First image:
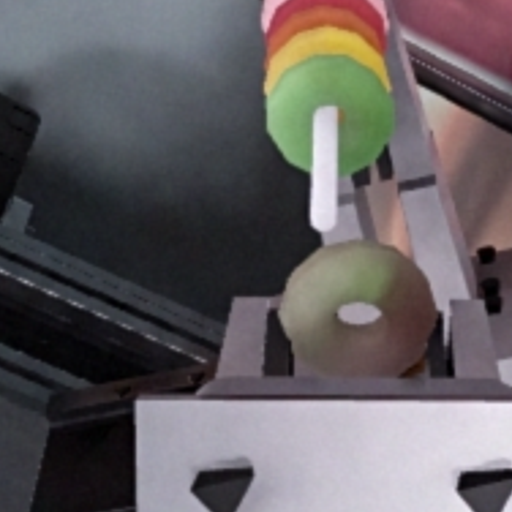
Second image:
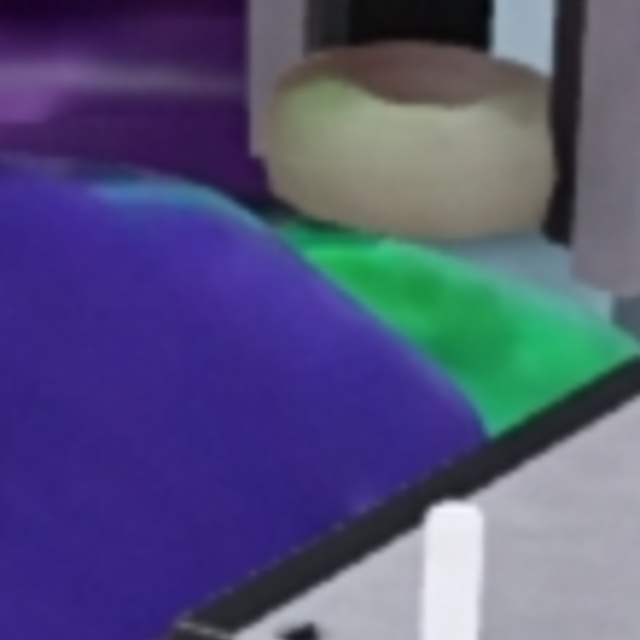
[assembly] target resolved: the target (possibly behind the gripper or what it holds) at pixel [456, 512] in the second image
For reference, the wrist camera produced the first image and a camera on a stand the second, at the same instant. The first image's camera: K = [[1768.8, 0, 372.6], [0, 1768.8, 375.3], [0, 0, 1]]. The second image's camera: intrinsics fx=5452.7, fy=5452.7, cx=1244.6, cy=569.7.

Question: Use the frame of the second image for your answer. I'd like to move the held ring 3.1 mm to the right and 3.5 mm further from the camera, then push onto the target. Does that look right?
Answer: Not yet. That move goes the wrong way. Shift the held ring 3.1 mm to the right and 3.5 mm nearer to the camera. Then push it straight on.
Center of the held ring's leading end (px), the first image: (358, 296)
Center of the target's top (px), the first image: (323, 221)
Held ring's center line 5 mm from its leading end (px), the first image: (358, 319)
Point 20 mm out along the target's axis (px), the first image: (318, 305)
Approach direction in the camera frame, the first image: [0.00, -0.56, 0.83]
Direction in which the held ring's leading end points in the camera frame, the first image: [0.00, -0.56, 0.83]
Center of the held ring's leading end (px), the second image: (418, 204)
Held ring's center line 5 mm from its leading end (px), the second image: (423, 120)
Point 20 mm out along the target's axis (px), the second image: (475, 183)
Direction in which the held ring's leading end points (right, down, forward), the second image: [-0.11, 0.92, 0.38]
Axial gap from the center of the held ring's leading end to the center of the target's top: 17.3 mm
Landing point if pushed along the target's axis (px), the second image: (403, 486)
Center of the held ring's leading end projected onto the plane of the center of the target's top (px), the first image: (359, 224)
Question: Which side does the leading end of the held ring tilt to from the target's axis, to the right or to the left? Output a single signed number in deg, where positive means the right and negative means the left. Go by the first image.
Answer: -0.2
